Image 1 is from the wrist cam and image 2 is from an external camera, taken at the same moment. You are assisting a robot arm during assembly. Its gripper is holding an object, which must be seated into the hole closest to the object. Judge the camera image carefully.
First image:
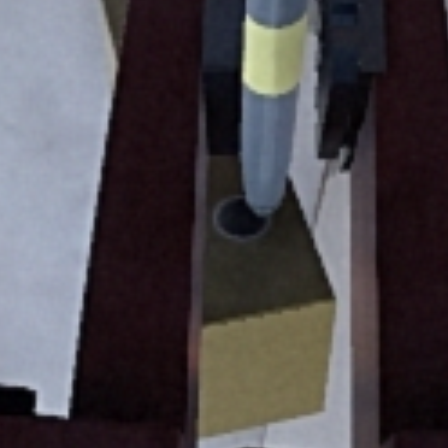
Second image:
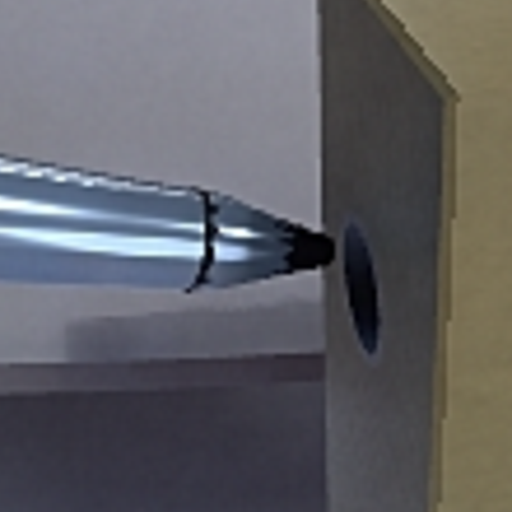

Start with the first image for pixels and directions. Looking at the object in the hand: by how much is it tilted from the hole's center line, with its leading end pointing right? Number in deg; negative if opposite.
-0.4
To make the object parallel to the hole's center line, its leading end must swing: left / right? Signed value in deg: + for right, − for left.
0.4
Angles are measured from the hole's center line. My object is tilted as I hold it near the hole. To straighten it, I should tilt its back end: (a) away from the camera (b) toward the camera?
a
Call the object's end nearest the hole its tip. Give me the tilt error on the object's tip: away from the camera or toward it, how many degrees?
Away from the camera, 17.0°
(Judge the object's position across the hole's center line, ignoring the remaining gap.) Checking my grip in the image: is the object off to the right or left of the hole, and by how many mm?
Right, 3.8 mm
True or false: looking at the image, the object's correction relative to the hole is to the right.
False
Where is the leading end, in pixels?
(262, 213)
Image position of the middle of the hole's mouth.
(242, 217)
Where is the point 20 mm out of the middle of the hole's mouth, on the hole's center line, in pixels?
(242, 142)
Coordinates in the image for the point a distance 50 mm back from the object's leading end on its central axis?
(271, 73)
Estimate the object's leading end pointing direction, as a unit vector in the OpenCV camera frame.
[-0.06, 0.43, 0.90]
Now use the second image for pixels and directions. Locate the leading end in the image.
(329, 251)
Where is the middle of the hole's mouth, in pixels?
(360, 288)
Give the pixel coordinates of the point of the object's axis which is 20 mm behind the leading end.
(50, 225)
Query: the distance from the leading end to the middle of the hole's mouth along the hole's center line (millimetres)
1.3 mm
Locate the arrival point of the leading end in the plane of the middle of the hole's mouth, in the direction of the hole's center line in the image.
(346, 248)
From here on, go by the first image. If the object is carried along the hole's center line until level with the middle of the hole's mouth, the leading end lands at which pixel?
(262, 217)
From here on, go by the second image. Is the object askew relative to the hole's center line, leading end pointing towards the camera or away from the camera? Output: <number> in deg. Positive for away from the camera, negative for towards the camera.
12.9
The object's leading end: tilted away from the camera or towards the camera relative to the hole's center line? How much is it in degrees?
Away, 12.9 degrees
